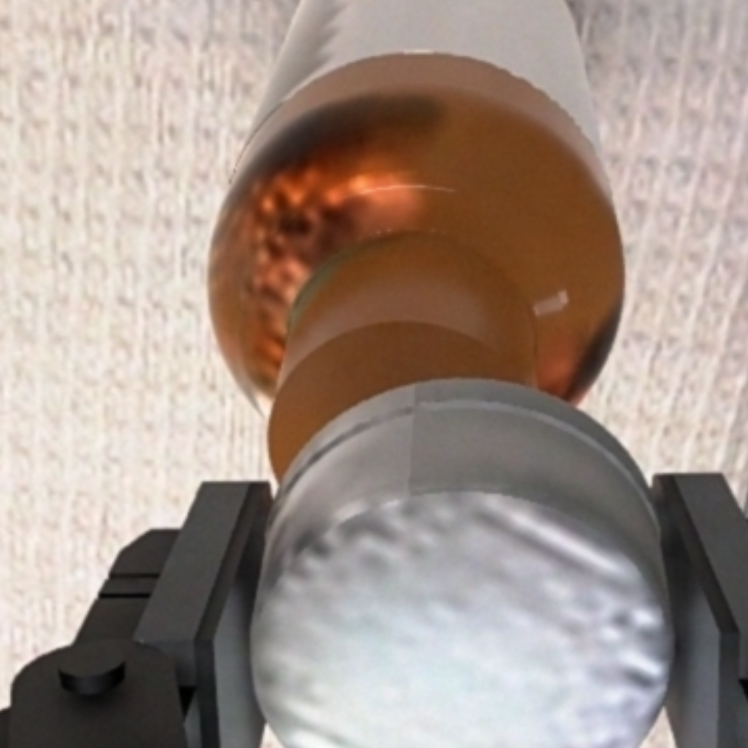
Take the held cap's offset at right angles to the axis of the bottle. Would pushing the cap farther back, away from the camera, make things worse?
No

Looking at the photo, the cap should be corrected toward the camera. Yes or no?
No

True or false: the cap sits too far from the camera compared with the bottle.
False

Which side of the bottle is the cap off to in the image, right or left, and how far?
Right, 6.5 mm

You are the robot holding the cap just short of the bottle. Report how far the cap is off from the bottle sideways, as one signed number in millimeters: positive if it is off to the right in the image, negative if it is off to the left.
+6.5 mm

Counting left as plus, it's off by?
-6.5 mm
